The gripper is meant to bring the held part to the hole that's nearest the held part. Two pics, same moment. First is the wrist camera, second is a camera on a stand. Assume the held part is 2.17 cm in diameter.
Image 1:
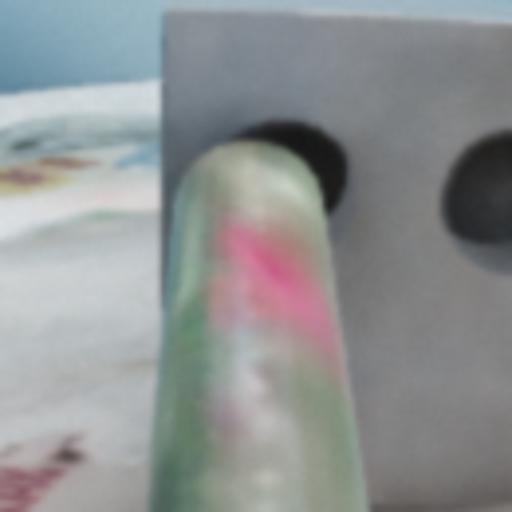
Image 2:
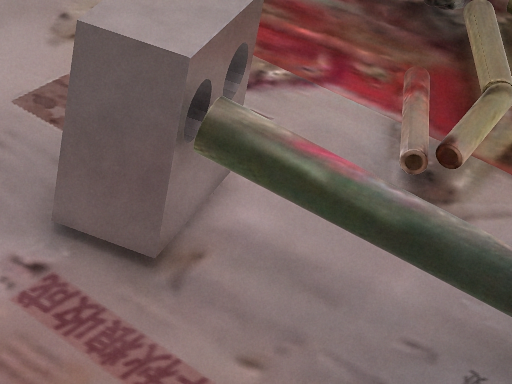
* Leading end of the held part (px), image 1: (248, 207)
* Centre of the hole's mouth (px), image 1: (281, 195)
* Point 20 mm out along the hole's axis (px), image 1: (287, 227)
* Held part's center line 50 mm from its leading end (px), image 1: (252, 375)
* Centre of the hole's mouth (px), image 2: (197, 110)
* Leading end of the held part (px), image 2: (207, 123)
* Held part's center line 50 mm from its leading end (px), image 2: (334, 189)
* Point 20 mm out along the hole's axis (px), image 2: (250, 128)
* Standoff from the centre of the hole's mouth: 5.9 mm
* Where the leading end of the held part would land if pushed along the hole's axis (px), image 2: (192, 118)
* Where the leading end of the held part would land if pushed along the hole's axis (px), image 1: (248, 199)
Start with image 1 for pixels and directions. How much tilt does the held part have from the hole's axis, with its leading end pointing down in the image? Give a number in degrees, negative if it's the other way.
-9
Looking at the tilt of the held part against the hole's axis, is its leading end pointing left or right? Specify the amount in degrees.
Right, 1°
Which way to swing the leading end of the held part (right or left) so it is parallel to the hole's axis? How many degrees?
Left, 1°
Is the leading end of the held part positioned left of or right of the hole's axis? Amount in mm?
Left, 5.1 mm
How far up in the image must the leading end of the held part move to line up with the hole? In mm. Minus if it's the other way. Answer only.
0.3
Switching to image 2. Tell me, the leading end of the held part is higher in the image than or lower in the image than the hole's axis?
Lower
